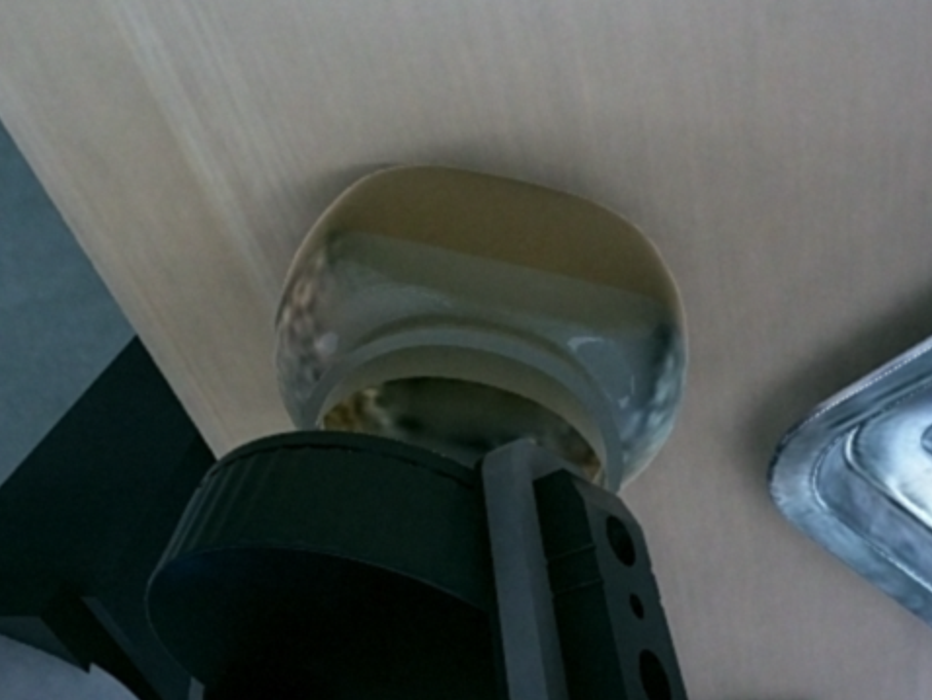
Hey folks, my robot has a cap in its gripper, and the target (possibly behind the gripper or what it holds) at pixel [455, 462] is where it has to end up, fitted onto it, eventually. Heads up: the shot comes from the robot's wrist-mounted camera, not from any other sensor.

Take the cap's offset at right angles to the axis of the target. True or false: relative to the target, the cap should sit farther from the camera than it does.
False
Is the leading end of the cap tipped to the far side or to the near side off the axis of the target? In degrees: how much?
5 degrees to the near side
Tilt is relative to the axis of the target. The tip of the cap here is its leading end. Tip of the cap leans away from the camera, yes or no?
No
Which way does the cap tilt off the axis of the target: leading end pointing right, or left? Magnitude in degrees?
1 degree right
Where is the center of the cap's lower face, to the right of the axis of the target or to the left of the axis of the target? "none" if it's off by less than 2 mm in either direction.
Left
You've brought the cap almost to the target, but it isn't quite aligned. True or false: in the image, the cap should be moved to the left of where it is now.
False
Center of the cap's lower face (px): (371, 558)
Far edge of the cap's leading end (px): (360, 643)
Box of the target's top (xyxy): [300, 327, 624, 565]
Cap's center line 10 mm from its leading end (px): (357, 612)
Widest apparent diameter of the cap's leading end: 375 px
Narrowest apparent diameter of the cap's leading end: 207 px
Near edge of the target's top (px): (486, 331)
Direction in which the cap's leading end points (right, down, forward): [0.21, -0.62, 0.76]
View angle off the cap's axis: 59 degrees
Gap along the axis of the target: 22 mm
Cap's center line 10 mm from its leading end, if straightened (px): (359, 609)
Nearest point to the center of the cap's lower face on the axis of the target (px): (441, 556)
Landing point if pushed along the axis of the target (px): (394, 466)
